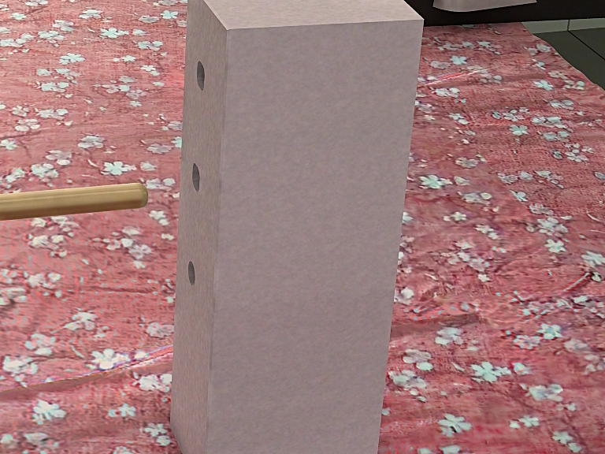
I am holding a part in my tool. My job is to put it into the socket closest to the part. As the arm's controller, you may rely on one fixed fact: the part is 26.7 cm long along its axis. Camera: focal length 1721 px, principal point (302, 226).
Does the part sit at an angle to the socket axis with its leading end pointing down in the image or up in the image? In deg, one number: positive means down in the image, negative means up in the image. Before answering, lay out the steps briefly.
Leading end at (147, 194)
30 mm back along its center line: (45, 203)
If it were straight, that would be at (45, 203)
The difference has a component of 0.5 px down in the image
At about 3.5 px/mm, that's 0.5 / 3.5 = 0.1 mm
Its back end leans asin(0.1 / 30) = 0° that way
=> 0
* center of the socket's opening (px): (196, 177)
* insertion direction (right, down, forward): [0.95, -0.08, 0.31]
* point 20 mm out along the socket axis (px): (129, 182)
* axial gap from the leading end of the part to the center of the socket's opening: 14.5 mm
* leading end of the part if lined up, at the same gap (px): (147, 181)
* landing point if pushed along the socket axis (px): (195, 190)
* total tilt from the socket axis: 1°
